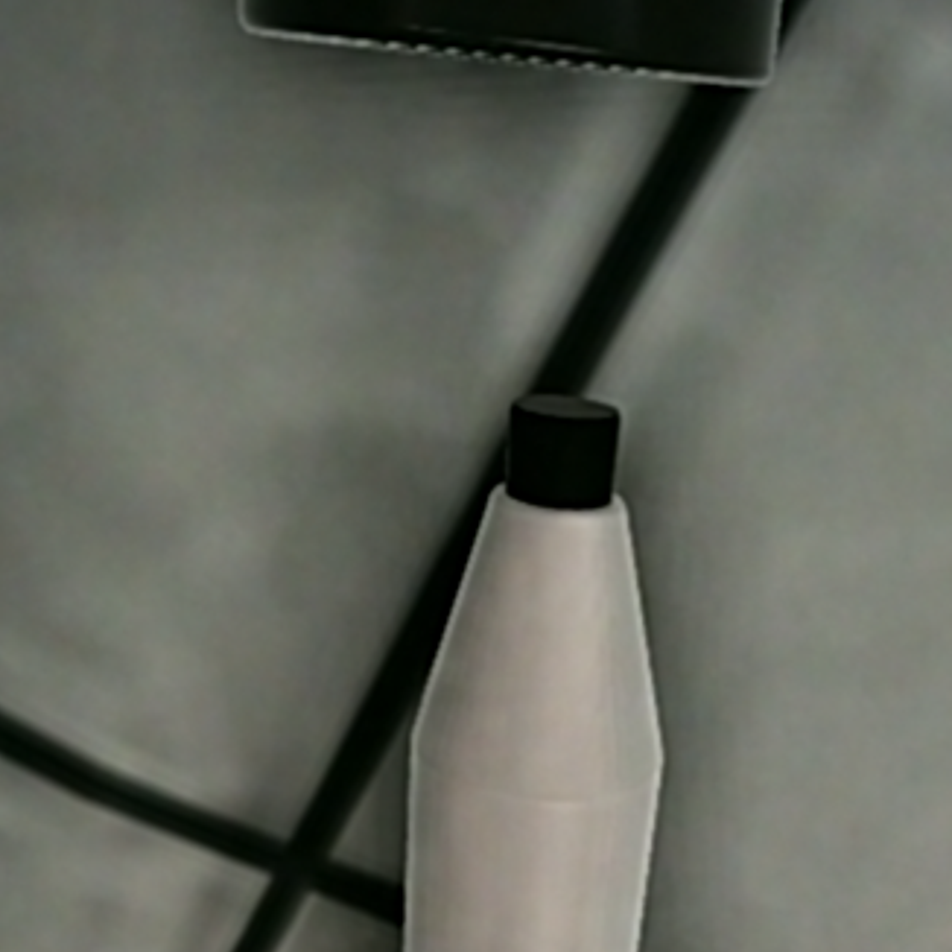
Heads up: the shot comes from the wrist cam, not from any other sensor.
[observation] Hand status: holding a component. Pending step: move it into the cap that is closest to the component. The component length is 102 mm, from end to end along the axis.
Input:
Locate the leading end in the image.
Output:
(566, 406)
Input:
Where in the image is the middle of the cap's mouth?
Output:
(509, 59)
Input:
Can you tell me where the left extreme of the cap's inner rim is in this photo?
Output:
(339, 41)
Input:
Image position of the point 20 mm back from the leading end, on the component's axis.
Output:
(525, 890)
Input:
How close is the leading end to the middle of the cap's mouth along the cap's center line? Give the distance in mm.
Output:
10 mm
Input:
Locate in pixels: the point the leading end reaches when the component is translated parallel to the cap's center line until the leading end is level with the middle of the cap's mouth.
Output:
(594, 69)
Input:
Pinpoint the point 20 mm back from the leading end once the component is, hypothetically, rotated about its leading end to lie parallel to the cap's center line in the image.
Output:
(527, 886)
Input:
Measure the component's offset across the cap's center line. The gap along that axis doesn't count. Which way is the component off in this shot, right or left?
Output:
It's off to the right.
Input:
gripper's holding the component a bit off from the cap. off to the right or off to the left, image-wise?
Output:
to the right
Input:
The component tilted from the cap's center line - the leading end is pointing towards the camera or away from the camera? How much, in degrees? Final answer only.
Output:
Away, 1 degree
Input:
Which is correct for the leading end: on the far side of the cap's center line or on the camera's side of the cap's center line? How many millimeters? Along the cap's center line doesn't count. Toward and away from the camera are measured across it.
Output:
Hard to tell from this view: somewhere between 5 mm to the camera's side and 8 mm to the far side. I'd look again from closer, or from another side.
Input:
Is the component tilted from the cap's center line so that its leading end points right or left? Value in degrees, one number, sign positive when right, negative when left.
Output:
0
